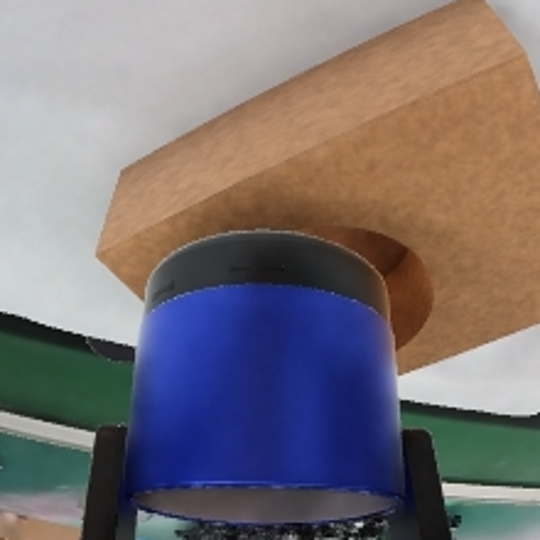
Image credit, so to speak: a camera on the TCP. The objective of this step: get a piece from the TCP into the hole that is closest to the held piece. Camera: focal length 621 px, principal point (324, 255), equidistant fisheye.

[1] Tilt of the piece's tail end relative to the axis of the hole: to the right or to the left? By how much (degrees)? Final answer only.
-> 2 degrees left

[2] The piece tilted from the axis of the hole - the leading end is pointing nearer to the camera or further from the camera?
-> Nearer

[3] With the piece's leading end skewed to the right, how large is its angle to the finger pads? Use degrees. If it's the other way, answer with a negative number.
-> 1

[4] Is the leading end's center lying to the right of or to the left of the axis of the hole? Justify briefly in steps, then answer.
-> Leading end at (266, 286), hole at (327, 308)
Gap along the axis ≈ 13.6 mm
Pushed straight in, it lands at (267, 249)
Its miss has a component of 57.7 px to the left
Scale that way ≈ 3.66 px/mm
Offset = 57.7 / 3.66 = 15.8 mm
Final answer: Left

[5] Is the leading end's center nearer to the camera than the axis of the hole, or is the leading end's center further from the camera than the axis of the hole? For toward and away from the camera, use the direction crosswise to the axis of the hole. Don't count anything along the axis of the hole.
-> Nearer

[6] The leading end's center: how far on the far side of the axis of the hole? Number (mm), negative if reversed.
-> -24.2

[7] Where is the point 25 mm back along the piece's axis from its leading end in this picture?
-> (265, 383)

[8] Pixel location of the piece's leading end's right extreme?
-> (376, 285)

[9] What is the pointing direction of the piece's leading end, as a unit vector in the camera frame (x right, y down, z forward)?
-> [-0.03, -0.85, 0.53]

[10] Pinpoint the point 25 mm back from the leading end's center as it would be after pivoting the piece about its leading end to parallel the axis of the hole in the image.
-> (266, 369)

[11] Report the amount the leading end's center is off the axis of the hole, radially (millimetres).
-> 28.8
